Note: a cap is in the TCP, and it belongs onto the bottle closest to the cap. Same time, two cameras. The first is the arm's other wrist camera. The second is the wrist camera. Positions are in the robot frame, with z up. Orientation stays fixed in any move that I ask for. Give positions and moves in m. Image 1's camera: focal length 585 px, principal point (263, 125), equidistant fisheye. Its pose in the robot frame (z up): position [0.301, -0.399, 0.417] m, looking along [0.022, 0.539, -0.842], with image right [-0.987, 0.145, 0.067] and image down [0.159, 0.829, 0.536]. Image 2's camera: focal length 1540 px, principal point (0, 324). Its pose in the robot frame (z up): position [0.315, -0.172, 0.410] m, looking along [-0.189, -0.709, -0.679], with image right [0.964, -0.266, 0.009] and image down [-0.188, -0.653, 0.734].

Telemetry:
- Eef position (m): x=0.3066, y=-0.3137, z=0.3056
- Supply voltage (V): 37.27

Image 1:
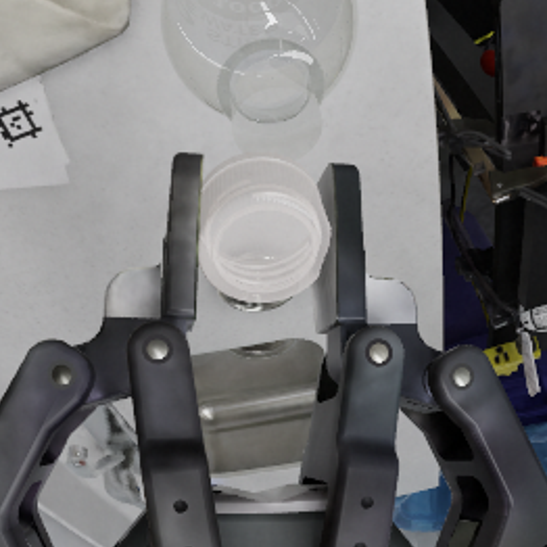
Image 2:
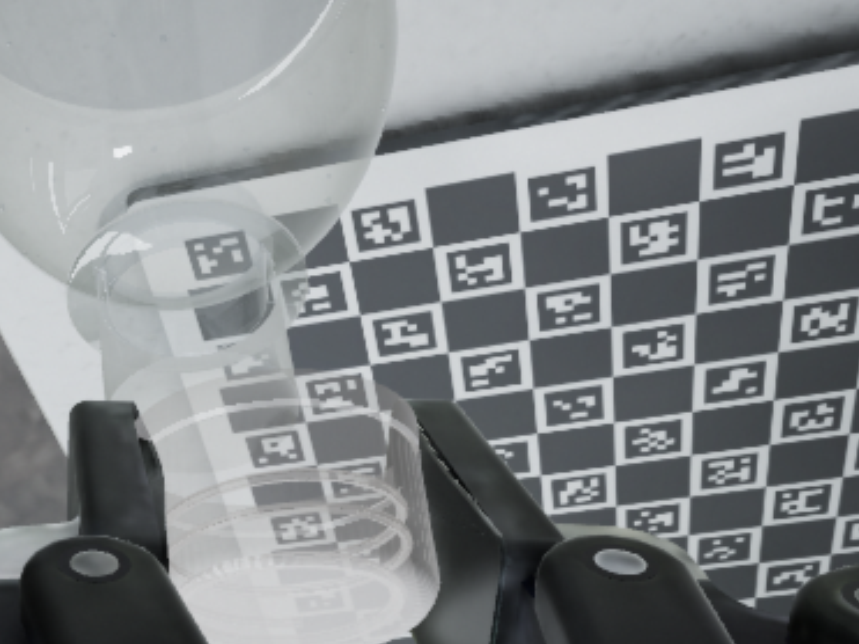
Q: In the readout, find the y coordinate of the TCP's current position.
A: -0.3137 m
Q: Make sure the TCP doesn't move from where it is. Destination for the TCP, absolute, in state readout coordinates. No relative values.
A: x=0.3066, y=-0.3137, z=0.3056
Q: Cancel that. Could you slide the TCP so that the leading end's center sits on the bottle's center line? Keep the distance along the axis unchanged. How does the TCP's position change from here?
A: x=-0.0079, y=-0.0125, z=0.0000
